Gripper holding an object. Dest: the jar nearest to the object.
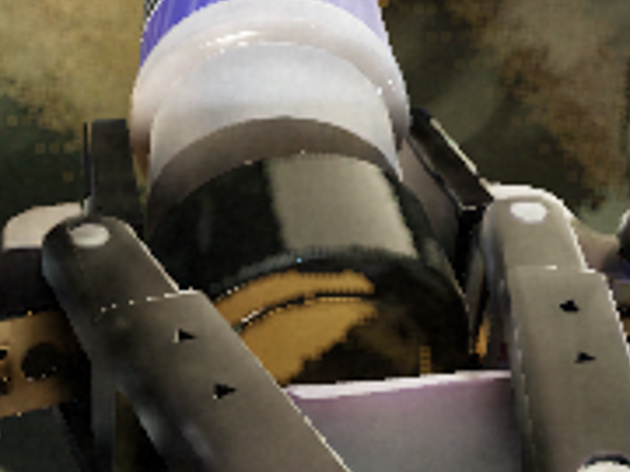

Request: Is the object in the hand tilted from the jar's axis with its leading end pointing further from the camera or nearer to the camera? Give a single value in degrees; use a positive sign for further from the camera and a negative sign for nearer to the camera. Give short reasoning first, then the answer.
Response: If it were straight, the object would be seen about 48° from end-on
It's seen about 44° from end-on
Its tail end leans 48 - 44 = 4° nearer to the camera, so its leading end points further from the camera
Answer: 4
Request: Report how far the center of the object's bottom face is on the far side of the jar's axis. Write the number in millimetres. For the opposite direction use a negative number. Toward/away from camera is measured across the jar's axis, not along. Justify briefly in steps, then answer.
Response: Leading end at (288, 276), jar at (276, 220)
Gap along the axis ≈ 5.2 mm
Pushed straight on, it lands at (286, 250)
Its miss has a component of 30.6 px further from the camera
Scale that way ≈ 4.75 px/mm
Offset = 30.6 / 4.75 = 6.4 mm
Answer: 6.4
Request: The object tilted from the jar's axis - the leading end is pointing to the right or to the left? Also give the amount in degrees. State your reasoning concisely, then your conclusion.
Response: Leading end at (288, 276)
20 mm back along its center line: (313, 376)
If it were straight, that would be at (294, 387)
The difference has a component of 19.1 px to the right
At about 7.63 px/mm, that's 19.1 / 7.63 = 2.5 mm
Its tail end leans asin(2.5 / 20) = 7° that way, so its leading end points to the left
Answer: left, 7°
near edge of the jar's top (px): (268, 117)
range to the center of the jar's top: 14.6 cm
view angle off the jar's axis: 45°
